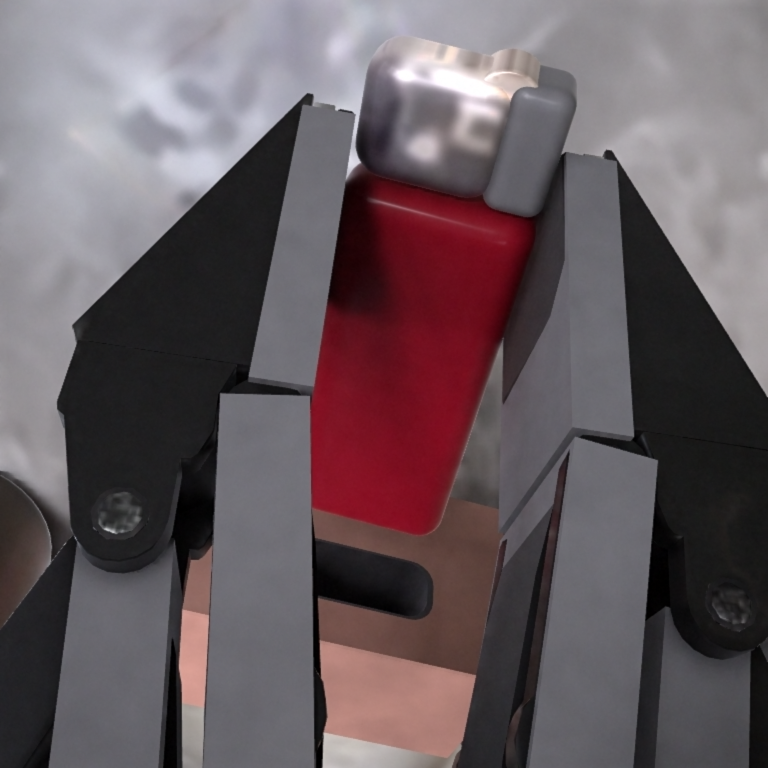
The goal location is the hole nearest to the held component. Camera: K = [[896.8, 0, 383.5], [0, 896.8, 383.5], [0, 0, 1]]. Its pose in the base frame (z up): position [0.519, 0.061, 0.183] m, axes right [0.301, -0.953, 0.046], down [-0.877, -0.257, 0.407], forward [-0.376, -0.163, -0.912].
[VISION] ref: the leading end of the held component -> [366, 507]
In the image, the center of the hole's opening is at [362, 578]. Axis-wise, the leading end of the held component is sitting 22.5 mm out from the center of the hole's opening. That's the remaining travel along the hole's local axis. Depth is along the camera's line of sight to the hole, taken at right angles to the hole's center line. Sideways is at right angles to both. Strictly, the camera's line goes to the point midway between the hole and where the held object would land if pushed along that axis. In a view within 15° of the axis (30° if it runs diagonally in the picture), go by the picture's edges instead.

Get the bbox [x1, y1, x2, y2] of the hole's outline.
[294, 541, 427, 615]
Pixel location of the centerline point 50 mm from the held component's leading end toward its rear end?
[428, 265]
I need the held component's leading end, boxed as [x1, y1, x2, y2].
[299, 475, 433, 540]
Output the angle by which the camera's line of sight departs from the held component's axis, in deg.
41°
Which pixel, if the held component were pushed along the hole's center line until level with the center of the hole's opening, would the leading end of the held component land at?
[332, 577]
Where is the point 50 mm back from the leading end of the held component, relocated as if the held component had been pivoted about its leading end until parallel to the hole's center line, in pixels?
[475, 284]
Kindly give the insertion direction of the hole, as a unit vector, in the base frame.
[-0.94, 0.00, -0.35]
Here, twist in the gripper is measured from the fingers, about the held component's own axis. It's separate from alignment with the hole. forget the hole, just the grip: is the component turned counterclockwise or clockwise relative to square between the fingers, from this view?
clockwise
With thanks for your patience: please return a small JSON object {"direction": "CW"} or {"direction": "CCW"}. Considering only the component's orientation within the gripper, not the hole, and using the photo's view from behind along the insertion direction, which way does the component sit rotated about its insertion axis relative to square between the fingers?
{"direction": "CW"}
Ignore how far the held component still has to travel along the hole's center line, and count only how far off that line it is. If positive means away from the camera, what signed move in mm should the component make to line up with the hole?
+3.1 mm
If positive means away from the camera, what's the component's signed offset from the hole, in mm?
-3.1 mm
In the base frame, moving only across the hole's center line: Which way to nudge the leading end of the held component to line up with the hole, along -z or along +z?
-z
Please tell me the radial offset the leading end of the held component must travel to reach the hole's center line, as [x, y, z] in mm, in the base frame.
[0.5, -5.8, -1.4]
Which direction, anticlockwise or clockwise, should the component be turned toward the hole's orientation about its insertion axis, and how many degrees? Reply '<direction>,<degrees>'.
anticlockwise,7
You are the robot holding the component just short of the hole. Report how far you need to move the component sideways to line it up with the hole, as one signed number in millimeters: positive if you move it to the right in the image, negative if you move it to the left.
+5.1 mm
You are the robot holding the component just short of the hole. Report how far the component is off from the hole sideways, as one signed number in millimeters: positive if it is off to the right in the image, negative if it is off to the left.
-5.1 mm
